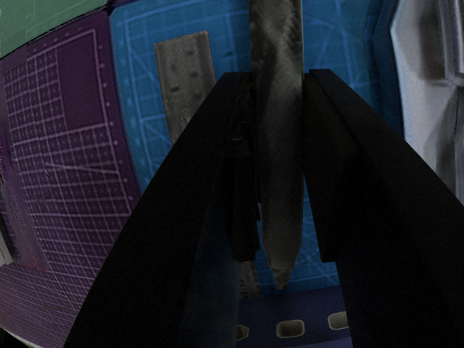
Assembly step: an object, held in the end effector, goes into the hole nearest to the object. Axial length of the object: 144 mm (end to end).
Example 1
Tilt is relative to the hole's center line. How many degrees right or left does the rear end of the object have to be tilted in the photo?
6° left.
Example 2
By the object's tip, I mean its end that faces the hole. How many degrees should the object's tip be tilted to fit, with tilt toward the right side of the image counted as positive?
6°
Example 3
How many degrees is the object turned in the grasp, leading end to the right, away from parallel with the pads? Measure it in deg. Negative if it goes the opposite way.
0
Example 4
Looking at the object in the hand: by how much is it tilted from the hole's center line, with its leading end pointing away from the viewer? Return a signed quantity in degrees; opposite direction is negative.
9
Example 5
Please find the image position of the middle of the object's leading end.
(282, 289)
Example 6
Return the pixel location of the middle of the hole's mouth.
(290, 328)
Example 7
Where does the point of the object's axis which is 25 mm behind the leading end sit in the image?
(281, 247)
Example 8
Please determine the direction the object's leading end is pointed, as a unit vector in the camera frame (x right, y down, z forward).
[0.05, 0.96, 0.29]
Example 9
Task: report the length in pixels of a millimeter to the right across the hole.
2.0
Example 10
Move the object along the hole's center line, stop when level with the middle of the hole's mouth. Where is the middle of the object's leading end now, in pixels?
(290, 331)
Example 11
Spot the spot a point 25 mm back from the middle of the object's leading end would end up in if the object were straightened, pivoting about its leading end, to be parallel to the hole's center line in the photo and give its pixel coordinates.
(273, 242)
